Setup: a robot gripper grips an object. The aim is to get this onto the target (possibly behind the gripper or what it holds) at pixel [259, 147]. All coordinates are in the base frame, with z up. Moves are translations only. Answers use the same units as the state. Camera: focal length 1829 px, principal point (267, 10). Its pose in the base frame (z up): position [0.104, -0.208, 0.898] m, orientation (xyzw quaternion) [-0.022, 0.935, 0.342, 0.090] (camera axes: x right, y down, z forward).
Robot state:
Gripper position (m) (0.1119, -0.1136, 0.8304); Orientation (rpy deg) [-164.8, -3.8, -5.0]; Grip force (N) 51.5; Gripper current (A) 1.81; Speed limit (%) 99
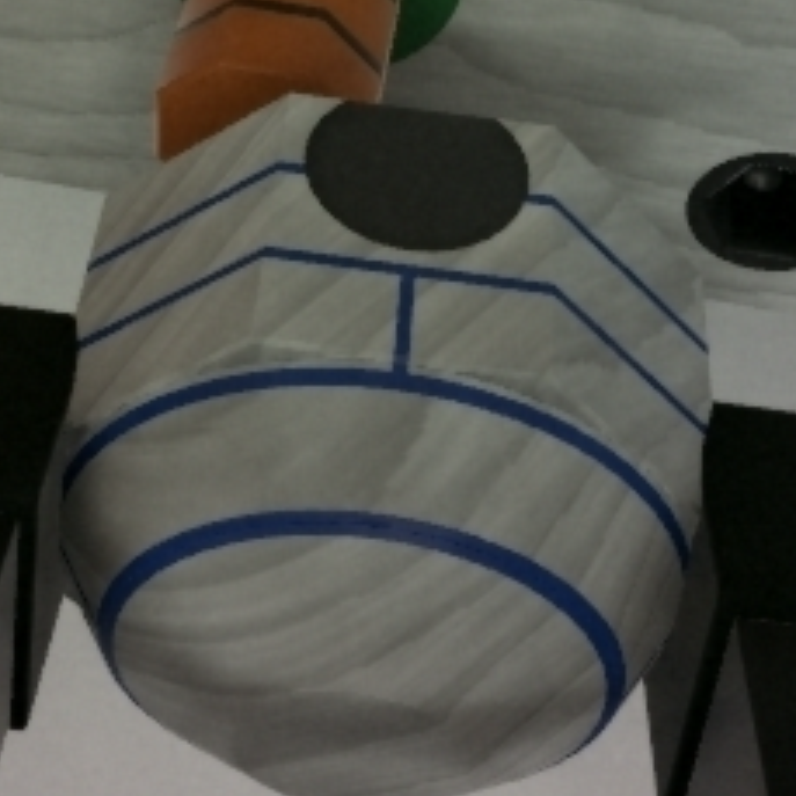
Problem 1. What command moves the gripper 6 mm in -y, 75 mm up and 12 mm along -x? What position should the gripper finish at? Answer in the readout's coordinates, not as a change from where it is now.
(0.0999, -0.1196, 0.9054)
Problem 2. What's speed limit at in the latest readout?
99%
